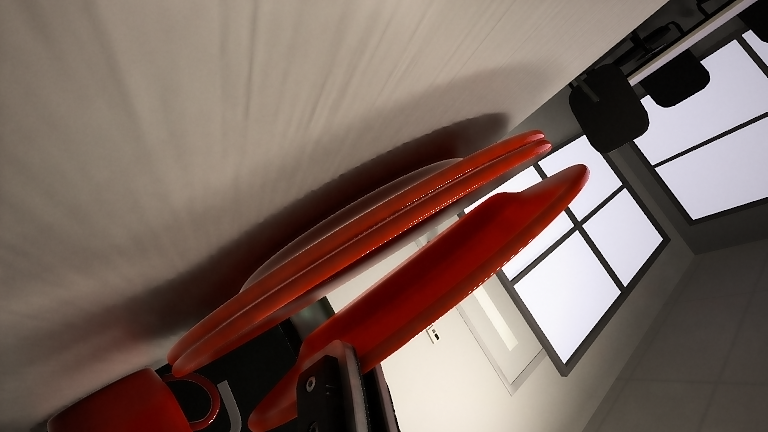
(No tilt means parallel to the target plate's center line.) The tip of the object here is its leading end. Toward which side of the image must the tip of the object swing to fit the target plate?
Right

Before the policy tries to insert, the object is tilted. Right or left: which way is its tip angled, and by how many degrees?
Left, 6 degrees

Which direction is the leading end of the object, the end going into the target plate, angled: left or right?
left

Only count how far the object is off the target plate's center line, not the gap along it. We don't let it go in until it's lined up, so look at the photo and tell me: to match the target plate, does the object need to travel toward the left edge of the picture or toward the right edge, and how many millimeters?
Toward the left edge, 13.3 mm

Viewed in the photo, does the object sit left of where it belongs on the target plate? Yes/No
No

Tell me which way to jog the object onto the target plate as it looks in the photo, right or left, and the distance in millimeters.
Left, 13.3 millimeters
